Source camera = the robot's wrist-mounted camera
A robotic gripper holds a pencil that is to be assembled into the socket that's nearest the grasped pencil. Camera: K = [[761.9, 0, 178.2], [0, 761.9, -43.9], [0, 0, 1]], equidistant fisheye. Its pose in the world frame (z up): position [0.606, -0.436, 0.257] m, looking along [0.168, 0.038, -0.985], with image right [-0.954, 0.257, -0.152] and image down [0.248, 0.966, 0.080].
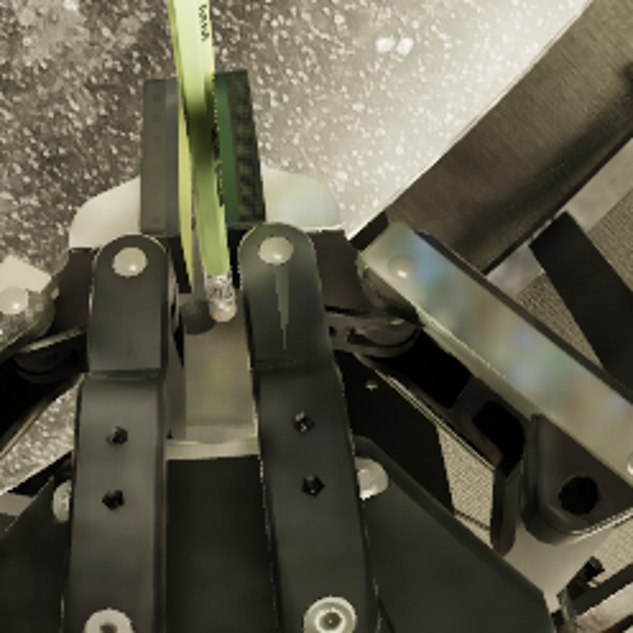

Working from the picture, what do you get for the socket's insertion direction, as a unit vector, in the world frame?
[0.13, 0.91, -0.38]
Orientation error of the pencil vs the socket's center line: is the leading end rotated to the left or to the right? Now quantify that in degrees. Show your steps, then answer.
Leading end at [222, 312]
50 mm back along its center line: [207, 174]
If it were straight, that would be at [193, 177]
The difference has a component of 14.1 px to the right
At about 4.58 px/mm, that's 14.1 / 4.58 = 3.1 mm
Its tail end leans asin(3.1 / 50) = 4° that way, so its leading end points to the left
So: Left, 4 deg
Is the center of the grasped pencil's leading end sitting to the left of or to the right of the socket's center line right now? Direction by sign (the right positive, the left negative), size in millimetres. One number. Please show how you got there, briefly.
Leading end at [222, 312], socket at [195, 317]
Gap along the axis ≈ 3.1 mm
Pushed straight in, it lands at [224, 318]
Its miss has a component of 27.4 px to the right
Scale that way ≈ 3.79 px/mm
Offset = 27.4 / 3.79 = 7.2 mm
So: 7.2
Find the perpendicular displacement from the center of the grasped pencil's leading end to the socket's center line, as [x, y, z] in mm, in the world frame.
[7.6, -1.4, -0.8]
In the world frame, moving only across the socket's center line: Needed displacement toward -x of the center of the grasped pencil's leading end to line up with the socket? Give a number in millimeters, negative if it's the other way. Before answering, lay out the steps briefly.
Move to the right ≈ -7.2 mm, along [-0.97, 0.05, -0.23]
Move away from the viewer ≈ 2.7 mm, along [0.19, -0.40, -0.89]
x: -7.2 × -0.97 + 2.7 × 0.19 = 7.5 mm
So: -7.5
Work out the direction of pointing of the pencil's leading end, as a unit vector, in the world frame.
[0.19, 0.91, -0.37]
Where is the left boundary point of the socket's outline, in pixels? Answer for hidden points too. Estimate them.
[173, 322]
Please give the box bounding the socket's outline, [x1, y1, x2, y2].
[173, 299, 218, 335]
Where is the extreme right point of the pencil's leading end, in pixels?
[235, 309]
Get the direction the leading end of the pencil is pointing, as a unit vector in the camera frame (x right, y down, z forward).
[0.10, 0.90, 0.43]
